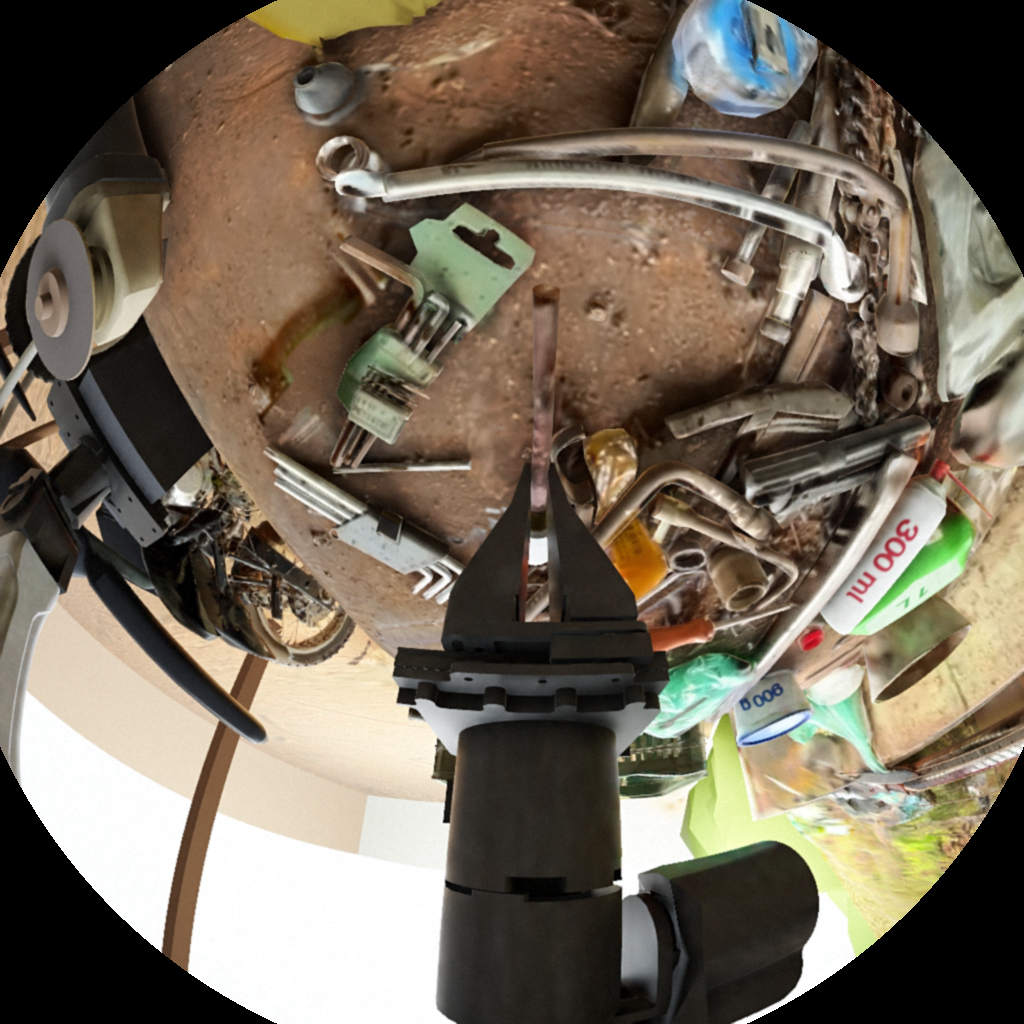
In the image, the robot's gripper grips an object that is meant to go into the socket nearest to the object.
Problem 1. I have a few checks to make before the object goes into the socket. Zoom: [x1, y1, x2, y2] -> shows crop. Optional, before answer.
[470, 440, 570, 540]
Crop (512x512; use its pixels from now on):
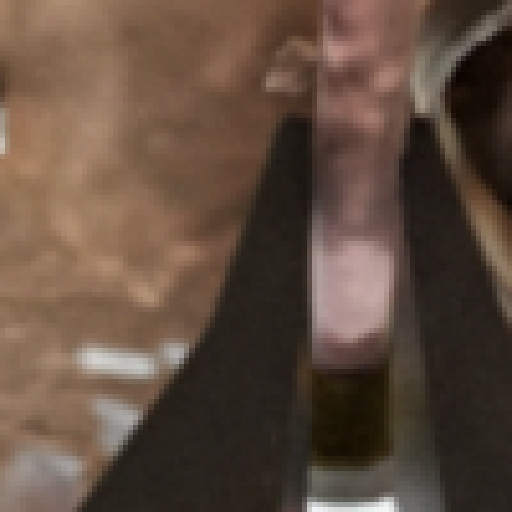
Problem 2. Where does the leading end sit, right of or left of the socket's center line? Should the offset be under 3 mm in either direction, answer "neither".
neither
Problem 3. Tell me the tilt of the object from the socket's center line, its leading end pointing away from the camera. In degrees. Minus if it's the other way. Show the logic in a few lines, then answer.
Leading end at [347, 345]
30 mm back along its center line: [355, 172]
If it were straight, that would be at [354, 196]
The difference has a component of 24.7 px away from the camera
At about 10.42 px/mm, that's 24.7 / 10.42 = 2.4 mm
Its tail end leans asin(2.4 / 30) = 5° that way, so its leading end points toward the camera
Final answer: -5
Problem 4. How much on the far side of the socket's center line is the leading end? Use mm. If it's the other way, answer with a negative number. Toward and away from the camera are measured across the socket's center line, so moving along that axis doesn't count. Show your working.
Leading end at [347, 345], socket at [343, 396]
Gap along the axis ≈ 1.6 mm
Pushed straight in, it lands at [346, 352]
Its miss has a component of 44.4 px away from the camera
Scale that way ≈ 9.42 px/mm
Offset = 44.4 / 9.42 = 4.7 mm
Final answer: 4.7
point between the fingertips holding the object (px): [359, 170]
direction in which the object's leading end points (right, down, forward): [0.03, 0.48, 0.88]
